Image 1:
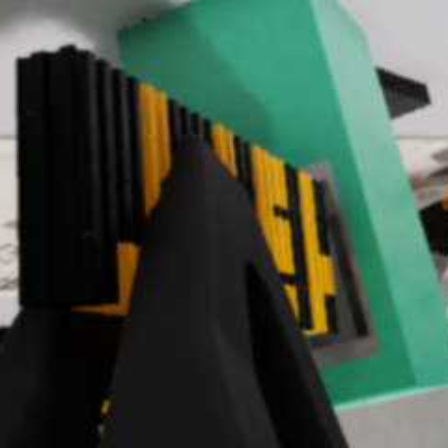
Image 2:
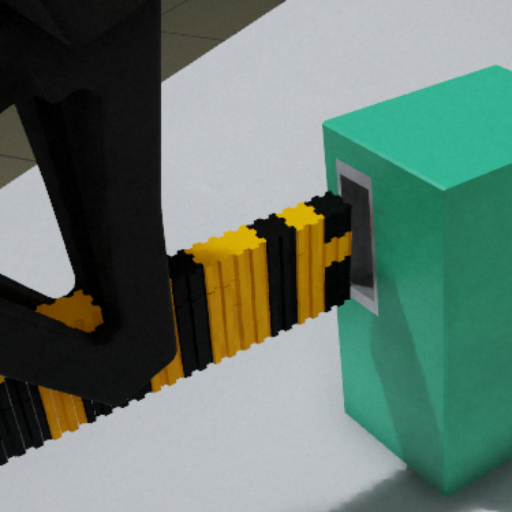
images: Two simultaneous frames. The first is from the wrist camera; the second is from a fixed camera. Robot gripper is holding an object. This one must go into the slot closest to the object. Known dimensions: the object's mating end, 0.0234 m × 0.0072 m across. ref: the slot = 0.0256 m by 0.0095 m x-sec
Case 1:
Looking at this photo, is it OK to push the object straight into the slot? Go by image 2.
Not yet. Twist the object 8.5° anticlockwise, as seen from its rear end. Then guide it straight in.
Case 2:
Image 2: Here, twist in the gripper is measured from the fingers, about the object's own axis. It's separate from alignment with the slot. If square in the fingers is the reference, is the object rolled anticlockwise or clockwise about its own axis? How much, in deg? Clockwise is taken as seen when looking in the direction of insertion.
7.8° clockwise
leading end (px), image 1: (312, 260)
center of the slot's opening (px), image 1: (319, 262)
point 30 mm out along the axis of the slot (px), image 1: (254, 243)
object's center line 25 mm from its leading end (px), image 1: (255, 241)
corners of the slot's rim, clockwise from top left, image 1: (273, 194), (327, 177), (369, 336), (312, 350)
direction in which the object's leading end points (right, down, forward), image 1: [0.44, 0.25, 0.86]
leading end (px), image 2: (342, 246)
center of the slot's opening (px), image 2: (357, 239)
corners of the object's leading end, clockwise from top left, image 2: (332, 189), (353, 206), (351, 299), (332, 281)
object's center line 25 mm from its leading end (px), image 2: (233, 292)
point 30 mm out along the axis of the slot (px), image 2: (226, 292)
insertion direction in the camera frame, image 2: [0.77, -0.38, 0.51]
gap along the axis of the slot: 3.8 mm
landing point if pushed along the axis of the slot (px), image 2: (357, 239)
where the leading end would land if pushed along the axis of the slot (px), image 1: (319, 262)
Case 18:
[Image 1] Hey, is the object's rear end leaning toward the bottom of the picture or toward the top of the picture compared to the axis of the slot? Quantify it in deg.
0.7° up
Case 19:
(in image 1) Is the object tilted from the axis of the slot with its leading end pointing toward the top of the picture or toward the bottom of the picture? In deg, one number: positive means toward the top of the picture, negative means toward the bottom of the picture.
-0.7
